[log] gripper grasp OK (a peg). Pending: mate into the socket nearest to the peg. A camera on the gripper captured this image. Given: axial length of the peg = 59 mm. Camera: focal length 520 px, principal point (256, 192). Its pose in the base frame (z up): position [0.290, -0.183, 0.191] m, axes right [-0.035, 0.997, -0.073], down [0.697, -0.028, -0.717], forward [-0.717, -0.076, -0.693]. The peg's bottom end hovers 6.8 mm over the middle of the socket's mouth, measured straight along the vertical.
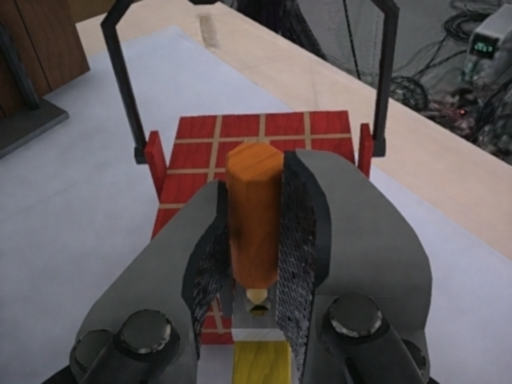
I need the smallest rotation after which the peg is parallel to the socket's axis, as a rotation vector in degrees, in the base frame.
[4, -3, 0]

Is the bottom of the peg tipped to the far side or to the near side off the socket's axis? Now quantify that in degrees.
far side, 3 degrees

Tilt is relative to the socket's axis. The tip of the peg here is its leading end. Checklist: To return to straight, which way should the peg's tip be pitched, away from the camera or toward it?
The tip should be pitched 3° toward the camera.

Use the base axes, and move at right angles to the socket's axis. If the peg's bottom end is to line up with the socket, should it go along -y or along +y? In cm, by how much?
-y, 0.02 cm

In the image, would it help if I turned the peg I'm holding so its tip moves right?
Yes

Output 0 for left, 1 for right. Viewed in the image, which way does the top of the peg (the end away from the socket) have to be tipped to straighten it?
0

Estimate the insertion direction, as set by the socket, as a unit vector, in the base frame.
[0.00, 0.00, -1.00]

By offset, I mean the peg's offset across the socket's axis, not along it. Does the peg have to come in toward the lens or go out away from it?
out

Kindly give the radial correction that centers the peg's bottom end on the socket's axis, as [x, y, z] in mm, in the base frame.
[-2.8, -0.2, 0.0]
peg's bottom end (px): (257, 299)
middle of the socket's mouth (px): (258, 304)
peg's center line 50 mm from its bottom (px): (255, 186)
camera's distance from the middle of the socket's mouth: 16.9 cm
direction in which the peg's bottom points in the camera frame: [0.01, 0.68, 0.73]
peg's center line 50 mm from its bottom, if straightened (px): (242, 179)
